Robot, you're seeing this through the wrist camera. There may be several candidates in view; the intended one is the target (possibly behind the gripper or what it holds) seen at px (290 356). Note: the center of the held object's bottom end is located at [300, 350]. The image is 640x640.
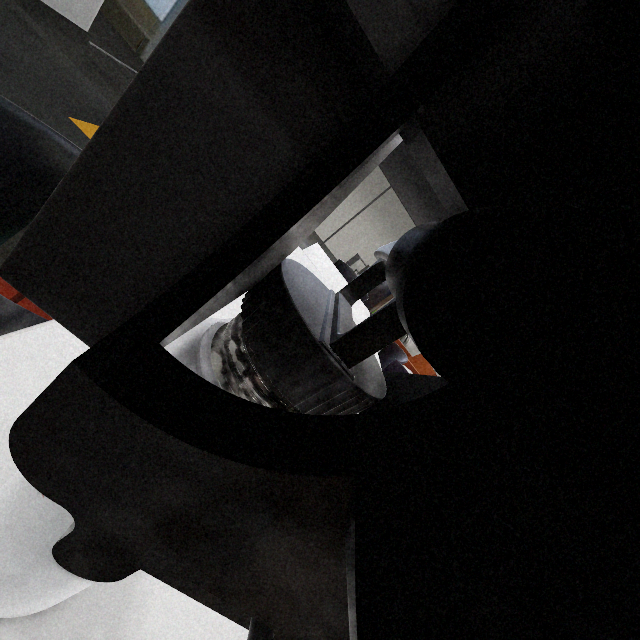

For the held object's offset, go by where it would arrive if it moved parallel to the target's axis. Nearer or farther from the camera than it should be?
nearer

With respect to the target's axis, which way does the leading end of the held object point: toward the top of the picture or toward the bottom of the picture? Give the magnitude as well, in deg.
0°

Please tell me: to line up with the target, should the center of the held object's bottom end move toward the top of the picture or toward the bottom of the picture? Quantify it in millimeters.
0.4 mm up

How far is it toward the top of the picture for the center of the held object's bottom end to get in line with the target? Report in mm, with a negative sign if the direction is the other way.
0.4

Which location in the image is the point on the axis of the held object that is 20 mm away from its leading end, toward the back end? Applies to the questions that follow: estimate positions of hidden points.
[335, 325]

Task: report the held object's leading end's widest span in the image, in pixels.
160

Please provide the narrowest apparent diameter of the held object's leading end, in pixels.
67

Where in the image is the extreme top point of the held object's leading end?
[256, 289]

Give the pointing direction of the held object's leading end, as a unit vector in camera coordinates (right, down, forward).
[-0.77, 0.57, 0.28]

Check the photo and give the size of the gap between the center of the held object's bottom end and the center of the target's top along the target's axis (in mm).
6.9

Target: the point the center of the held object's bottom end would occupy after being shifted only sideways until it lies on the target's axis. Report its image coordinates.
[301, 348]

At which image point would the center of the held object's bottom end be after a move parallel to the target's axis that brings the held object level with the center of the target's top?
[288, 358]
